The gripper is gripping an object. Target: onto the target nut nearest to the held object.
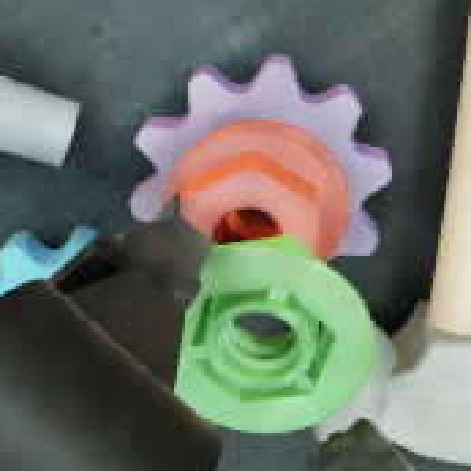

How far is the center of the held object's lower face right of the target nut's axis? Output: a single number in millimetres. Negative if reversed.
4
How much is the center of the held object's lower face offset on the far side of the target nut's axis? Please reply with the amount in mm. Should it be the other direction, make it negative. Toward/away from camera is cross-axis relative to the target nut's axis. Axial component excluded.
4
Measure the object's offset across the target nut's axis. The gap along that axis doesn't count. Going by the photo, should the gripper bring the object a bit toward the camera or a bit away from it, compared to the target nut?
A bit toward the camera, 4 mm.
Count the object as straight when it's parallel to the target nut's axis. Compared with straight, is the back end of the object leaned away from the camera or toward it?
Away from the camera
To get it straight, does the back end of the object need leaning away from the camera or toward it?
Toward the camera
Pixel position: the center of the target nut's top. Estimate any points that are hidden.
[247, 241]
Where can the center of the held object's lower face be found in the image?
[266, 304]
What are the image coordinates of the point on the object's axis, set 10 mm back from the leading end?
[260, 339]
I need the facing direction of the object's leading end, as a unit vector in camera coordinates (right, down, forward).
[0.11, -0.33, 0.94]
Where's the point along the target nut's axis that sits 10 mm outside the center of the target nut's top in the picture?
[244, 263]
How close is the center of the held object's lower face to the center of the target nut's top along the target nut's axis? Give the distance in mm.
17 mm
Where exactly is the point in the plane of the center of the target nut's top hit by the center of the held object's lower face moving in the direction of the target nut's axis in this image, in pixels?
[269, 262]
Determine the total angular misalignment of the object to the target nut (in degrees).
8 degrees
